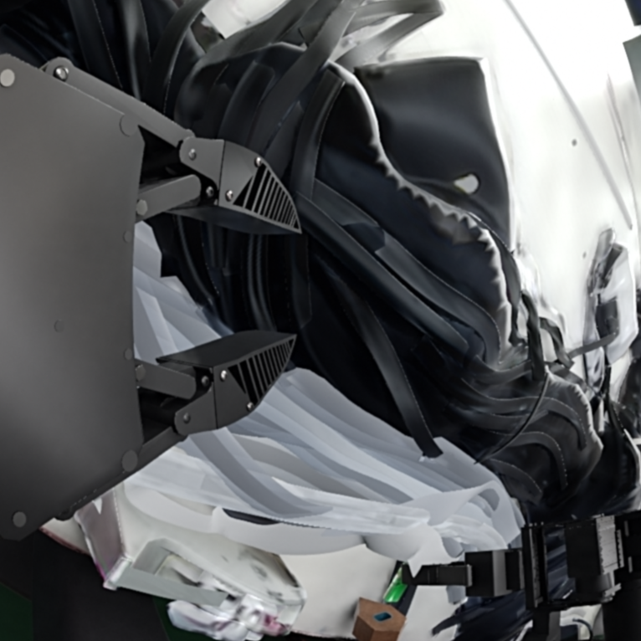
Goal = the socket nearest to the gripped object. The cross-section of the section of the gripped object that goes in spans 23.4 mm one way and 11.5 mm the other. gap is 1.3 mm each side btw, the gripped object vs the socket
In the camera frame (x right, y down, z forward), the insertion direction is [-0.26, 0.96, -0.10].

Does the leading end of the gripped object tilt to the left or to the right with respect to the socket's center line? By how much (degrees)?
11° left

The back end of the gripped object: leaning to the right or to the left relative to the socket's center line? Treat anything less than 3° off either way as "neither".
right

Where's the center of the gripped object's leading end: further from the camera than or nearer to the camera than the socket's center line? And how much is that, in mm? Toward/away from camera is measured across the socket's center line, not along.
Hard to tell from this view: somewhere between 2.0 mm nearer and 9.0 mm further. A closer look or another angle would help.

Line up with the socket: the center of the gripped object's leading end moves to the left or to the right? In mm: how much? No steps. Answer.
1.8 mm left

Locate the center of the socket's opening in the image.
x=382, y=616

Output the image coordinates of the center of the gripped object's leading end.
x=389, y=600

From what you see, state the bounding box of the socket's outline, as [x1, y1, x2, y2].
[372, 611, 392, 621]

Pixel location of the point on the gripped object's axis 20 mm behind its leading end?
x=396, y=590

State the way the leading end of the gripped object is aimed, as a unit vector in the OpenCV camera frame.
[-0.44, 0.88, -0.17]

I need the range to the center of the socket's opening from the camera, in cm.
60.8 cm

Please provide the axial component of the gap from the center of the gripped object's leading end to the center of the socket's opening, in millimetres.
30.7

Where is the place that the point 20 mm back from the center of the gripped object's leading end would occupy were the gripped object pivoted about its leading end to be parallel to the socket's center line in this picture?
x=393, y=589

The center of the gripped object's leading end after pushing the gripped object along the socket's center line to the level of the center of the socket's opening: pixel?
x=384, y=616
